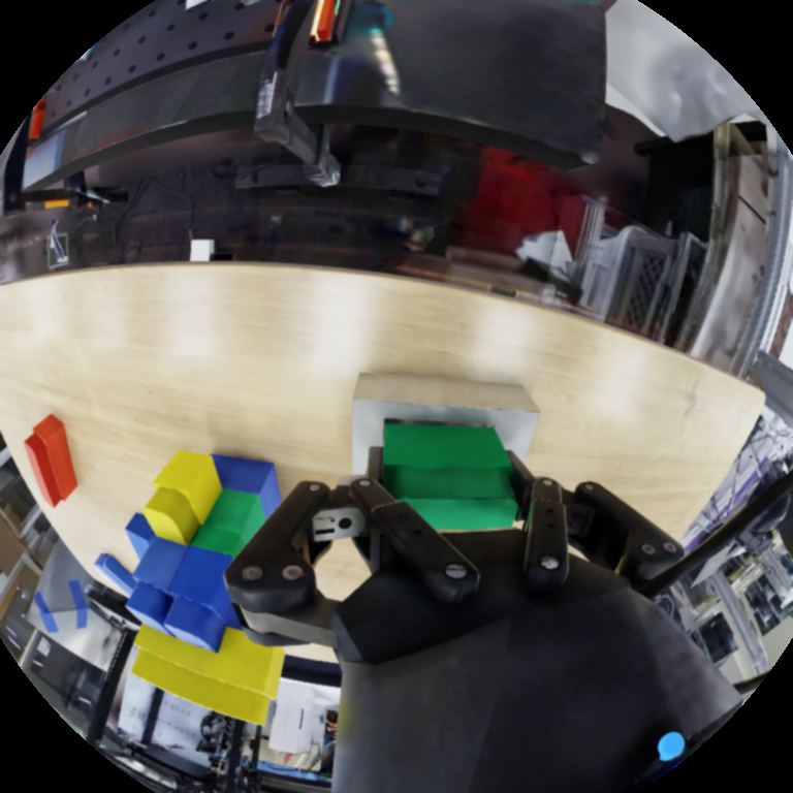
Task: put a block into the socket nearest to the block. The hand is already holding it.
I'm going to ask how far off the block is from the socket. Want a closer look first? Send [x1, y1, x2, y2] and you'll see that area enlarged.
[380, 360, 570, 550]
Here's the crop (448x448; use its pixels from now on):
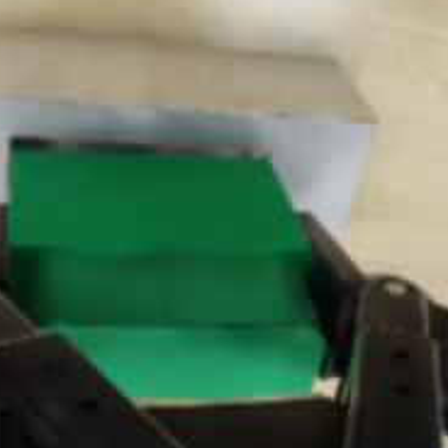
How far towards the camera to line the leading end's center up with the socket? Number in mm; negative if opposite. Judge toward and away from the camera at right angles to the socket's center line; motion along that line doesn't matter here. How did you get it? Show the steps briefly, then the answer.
Leading end at (138, 208), socket at (135, 200)
Gap along the axis ≈ 5.6 mm
Pushed straight in, it lands at (135, 194)
Its miss has a component of 5.5 px towards the camera
Scale that way ≈ 3.13 px/mm
Offset = 5.5 / 3.13 = 1.8 mm
Final answer: -1.8
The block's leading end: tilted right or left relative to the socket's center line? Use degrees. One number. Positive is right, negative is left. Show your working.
Leading end at (138, 208)
50 mm back along its center line: (164, 350)
If it were straight, that would be at (162, 359)
The difference has a component of 3.3 px right
At about 5.13 px/mm, that's 3.3 / 5.13 = 0.6 mm
Its tail end leans asin(0.6 / 50) = 1° that way, so its leading end points left
Final answer: -1
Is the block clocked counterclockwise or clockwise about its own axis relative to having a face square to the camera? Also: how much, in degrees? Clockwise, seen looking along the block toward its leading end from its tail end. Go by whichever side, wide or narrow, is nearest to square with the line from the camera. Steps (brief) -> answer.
Across its leading end, its midline runs from (11, 203) to (259, 210)
Square to the camera, that would run from (14, 231) to (261, 182)
So it's rolled about 15° clockwise
Final answer: 15° clockwise
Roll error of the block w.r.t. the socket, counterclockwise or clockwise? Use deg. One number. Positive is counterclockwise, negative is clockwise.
1
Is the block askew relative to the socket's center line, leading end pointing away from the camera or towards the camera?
Away
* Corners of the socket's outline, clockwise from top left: (10, 135), (273, 151), (244, 255), (3, 244)
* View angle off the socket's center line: 37°
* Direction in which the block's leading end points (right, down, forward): [0.01, -0.42, 0.91]
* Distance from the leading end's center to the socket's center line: 1.8 mm
